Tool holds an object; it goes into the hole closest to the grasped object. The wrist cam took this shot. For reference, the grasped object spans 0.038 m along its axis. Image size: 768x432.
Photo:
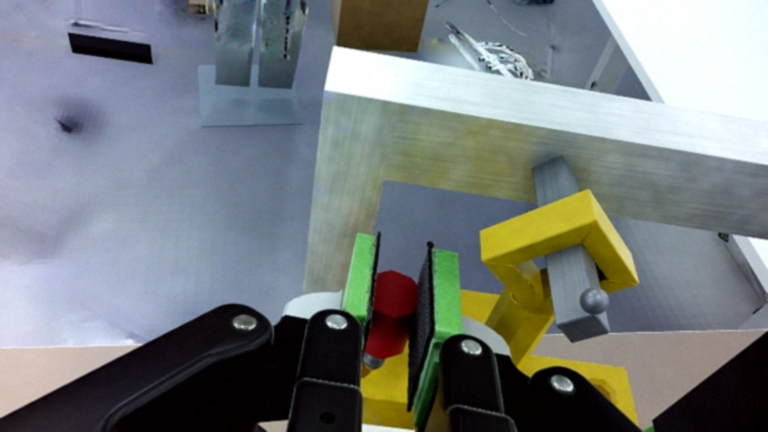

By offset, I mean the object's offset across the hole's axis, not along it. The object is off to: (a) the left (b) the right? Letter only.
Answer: b

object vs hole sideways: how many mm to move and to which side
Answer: 4 mm, left

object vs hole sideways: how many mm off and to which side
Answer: 4 mm, right

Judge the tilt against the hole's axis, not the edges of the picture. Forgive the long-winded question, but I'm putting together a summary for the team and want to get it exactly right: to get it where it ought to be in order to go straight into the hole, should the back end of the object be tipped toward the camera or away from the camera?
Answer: Toward

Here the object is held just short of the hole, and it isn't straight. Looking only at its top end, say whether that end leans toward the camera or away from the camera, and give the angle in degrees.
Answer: Away from the camera, 4.4°

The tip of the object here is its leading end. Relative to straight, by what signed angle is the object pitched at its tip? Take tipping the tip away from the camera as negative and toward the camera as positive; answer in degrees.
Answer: +4.4°

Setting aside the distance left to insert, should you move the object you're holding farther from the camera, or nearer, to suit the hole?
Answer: Farther

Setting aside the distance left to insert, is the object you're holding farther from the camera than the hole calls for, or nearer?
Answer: Nearer
